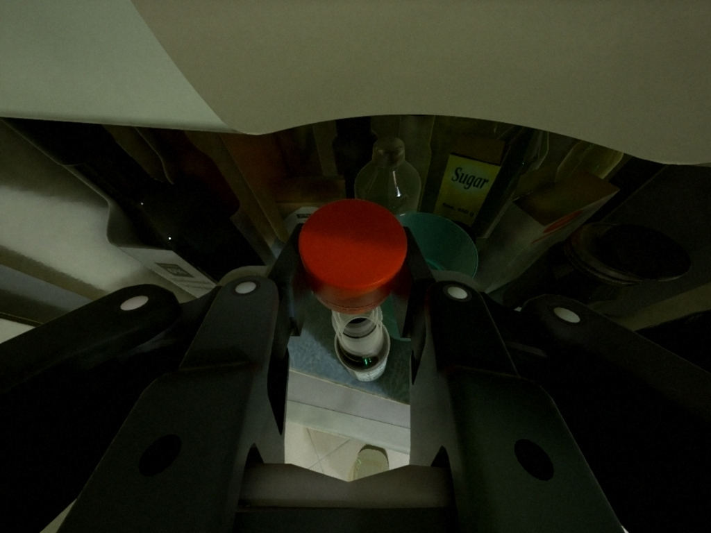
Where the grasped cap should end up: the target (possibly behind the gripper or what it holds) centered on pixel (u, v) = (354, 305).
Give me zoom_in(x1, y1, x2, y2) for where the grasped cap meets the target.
zoom_in(260, 200, 460, 400)
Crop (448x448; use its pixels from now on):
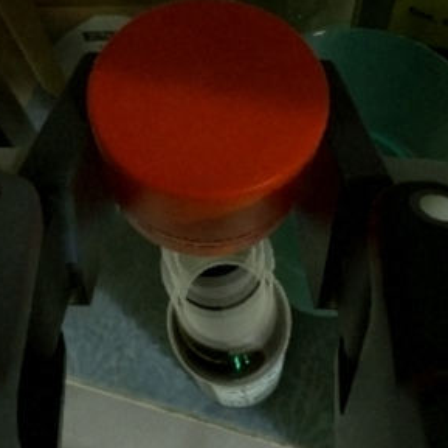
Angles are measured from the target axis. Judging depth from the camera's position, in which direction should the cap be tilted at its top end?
Away from the camera's position
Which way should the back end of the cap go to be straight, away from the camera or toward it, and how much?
Away from the camera, 5 degrees.
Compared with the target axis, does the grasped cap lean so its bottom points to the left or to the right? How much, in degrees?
5 deg left
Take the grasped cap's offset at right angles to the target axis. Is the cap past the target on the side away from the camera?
No
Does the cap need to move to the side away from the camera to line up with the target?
Yes
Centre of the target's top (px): (212, 236)
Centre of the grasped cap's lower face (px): (205, 164)
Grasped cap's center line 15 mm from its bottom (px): (207, 116)
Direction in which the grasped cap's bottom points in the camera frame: [-0.03, 0.47, 0.88]
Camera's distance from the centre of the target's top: 12.9 cm
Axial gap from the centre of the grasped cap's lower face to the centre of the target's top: 46 mm
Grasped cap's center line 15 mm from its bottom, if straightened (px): (196, 109)
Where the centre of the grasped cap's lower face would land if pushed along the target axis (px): (223, 262)
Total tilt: 8 deg
